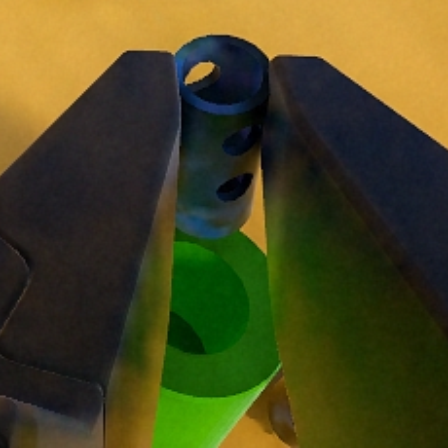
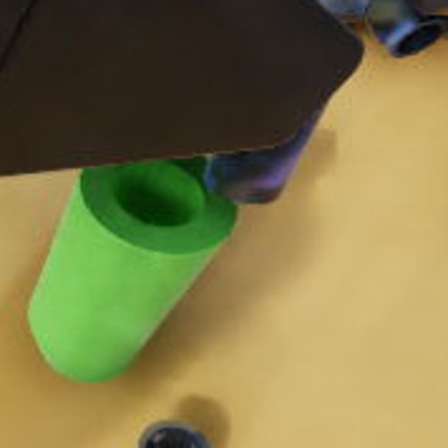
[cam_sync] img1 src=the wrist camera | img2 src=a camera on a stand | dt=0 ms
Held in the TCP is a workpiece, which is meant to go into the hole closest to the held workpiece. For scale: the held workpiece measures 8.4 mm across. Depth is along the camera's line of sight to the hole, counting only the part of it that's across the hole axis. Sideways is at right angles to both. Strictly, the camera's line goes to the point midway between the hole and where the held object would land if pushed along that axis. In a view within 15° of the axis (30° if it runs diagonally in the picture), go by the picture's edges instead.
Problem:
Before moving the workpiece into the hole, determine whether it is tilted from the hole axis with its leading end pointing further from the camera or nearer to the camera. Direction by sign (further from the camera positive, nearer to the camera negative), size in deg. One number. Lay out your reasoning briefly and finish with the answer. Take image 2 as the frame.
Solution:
If it were straight, the workpiece would be seen about 49° from end-on
It's seen about 61° from end-on
Its back end leans 61 - 49 = 12° further from the camera, so its leading end points nearer to the camera
Answer: -12
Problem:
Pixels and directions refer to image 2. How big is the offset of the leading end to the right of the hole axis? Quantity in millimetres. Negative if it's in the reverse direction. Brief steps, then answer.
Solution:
Leading end at x=240, y=187, hole at x=157, y=192
Gap along the axis ≈ 2.5 mm
Pushed straight in, it lands at x=230, y=200
Its miss has a component of 66.5 px to the right
Scale that way ≈ 8.7 px/mm
Offset = 66.5 / 8.7 = 7.6 mm
Answer: 7.6
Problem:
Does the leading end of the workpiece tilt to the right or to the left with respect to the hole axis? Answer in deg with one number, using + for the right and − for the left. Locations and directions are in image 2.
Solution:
9
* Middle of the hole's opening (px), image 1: x=190, y=296
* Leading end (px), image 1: x=206, y=201
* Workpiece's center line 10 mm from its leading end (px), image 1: x=214, y=133
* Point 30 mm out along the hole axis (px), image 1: x=328, y=82
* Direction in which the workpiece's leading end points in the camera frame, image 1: [-0.01, 0.70, 0.72]
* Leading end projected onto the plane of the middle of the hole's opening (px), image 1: x=197, y=216
